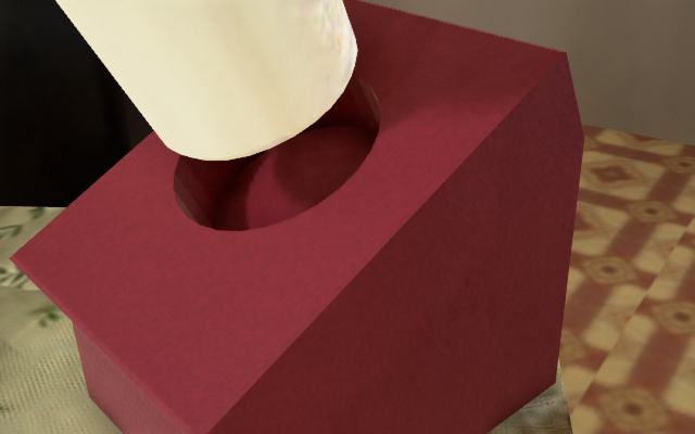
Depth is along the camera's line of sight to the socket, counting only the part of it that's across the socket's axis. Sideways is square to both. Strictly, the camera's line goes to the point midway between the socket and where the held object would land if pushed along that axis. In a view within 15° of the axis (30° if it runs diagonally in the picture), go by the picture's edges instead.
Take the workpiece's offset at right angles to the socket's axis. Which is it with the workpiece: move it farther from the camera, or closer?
Move it closer to the camera, 8.8 mm.

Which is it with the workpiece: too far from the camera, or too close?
Too far from the camera, 8.8 mm.

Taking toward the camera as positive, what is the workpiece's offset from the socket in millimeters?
-8.8 mm

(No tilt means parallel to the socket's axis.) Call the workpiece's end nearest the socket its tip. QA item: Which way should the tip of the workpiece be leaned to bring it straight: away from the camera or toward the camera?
The tip should be leaned 2° away from the camera.

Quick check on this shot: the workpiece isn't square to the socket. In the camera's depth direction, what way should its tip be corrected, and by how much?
Away from the camera, 2°

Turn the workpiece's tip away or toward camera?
away

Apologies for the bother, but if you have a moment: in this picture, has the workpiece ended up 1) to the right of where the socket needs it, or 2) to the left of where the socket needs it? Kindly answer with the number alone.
1

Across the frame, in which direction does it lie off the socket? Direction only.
right
